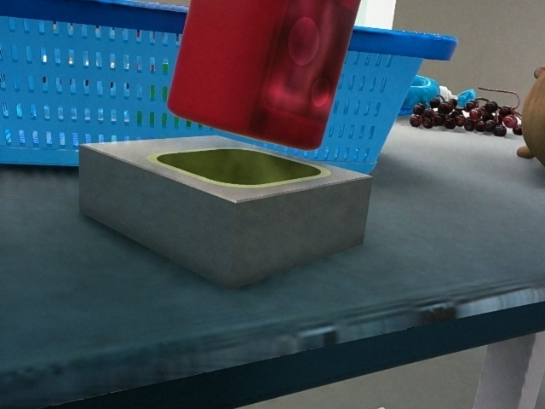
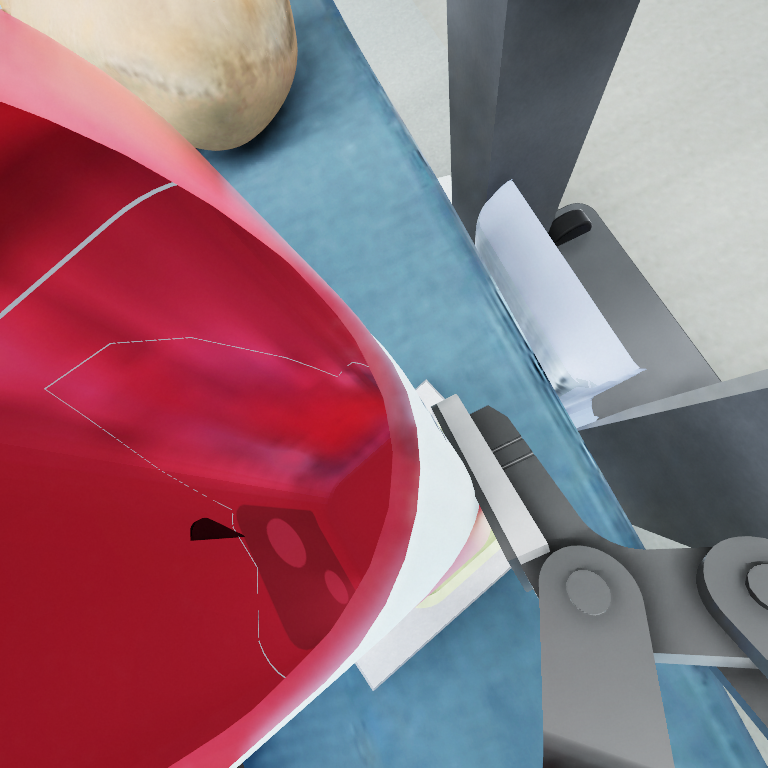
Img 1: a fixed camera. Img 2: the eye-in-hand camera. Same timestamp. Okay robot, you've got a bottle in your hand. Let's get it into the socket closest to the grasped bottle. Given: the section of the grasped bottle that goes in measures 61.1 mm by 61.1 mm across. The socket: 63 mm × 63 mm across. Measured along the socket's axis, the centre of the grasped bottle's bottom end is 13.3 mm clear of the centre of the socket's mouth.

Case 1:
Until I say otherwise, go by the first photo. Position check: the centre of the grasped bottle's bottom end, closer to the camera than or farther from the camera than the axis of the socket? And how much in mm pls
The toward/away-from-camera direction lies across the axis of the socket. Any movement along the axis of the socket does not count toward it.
farther, 5.0 mm
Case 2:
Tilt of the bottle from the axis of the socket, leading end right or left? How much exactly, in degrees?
left, 9.7 deg
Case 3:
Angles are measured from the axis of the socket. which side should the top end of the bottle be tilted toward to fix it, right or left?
left
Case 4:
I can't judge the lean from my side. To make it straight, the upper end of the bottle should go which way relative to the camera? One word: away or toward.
toward
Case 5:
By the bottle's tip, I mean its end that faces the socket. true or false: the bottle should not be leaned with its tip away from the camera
false
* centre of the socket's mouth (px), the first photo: (239, 164)
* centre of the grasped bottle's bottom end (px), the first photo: (242, 134)
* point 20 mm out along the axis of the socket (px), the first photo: (243, 121)
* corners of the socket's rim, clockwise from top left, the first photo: (142, 156), (241, 147), (335, 172), (236, 188)
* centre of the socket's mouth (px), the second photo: (419, 508)
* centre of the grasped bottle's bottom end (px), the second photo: (404, 510)
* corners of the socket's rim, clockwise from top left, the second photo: (330, 498), (423, 414), (519, 519), (414, 613)
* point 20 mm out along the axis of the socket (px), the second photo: (413, 515)
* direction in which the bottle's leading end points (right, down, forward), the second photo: [0.31, 0.37, 0.88]
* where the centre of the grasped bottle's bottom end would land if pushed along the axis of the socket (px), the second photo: (408, 506)
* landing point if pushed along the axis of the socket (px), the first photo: (240, 162)
